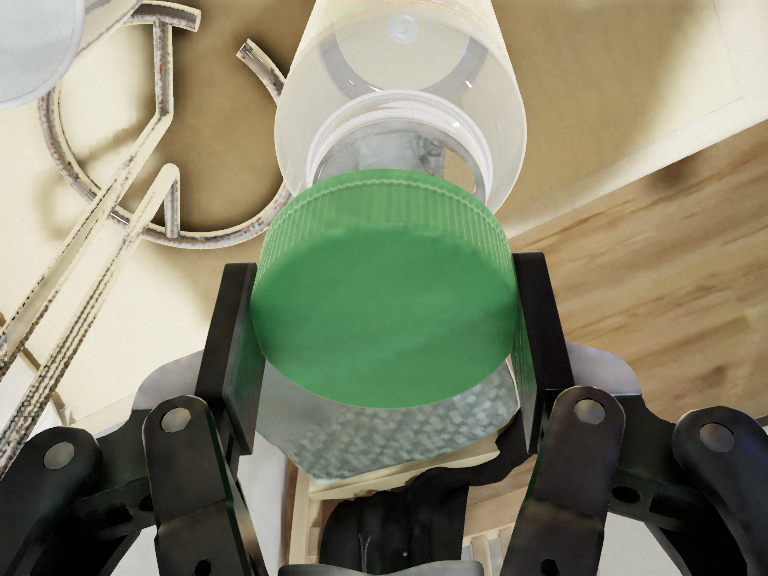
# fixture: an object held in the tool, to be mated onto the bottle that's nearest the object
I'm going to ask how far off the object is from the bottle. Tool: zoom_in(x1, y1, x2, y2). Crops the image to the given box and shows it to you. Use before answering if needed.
zoom_in(140, 0, 540, 400)
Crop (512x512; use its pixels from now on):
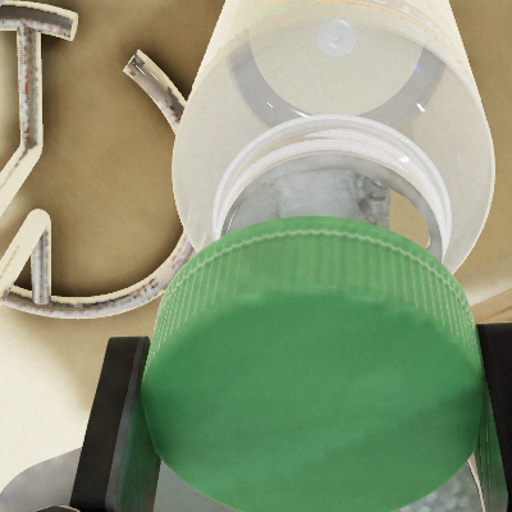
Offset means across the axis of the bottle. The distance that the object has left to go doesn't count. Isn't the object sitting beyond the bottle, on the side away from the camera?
No
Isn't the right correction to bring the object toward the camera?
No
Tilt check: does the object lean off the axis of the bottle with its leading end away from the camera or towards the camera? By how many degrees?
towards, 5°
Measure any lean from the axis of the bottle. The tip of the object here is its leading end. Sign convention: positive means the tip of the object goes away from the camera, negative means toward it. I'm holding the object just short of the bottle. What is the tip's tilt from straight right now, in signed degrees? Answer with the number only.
-5
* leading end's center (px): (314, 348)
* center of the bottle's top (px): (330, 258)
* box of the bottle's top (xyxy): [217, 153, 443, 346]
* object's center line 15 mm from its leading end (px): (313, 407)
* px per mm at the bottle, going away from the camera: 4.0
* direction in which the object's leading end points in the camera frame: [0.02, -0.69, 0.72]
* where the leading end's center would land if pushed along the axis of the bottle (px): (319, 255)
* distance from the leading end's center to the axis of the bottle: 2.5 mm
